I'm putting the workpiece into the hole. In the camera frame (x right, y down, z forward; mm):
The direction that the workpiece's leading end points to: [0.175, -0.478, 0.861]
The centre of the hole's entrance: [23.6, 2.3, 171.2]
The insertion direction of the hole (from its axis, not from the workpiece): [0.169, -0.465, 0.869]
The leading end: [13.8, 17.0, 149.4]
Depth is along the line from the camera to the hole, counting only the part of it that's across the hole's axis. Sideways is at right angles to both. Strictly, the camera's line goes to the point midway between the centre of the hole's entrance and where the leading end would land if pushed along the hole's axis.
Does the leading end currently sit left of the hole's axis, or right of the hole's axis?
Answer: left
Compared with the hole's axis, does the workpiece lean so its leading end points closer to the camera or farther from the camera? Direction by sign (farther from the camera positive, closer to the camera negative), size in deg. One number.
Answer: -1
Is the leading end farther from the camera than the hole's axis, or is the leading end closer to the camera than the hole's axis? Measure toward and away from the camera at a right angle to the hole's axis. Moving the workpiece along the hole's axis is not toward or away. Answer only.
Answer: farther
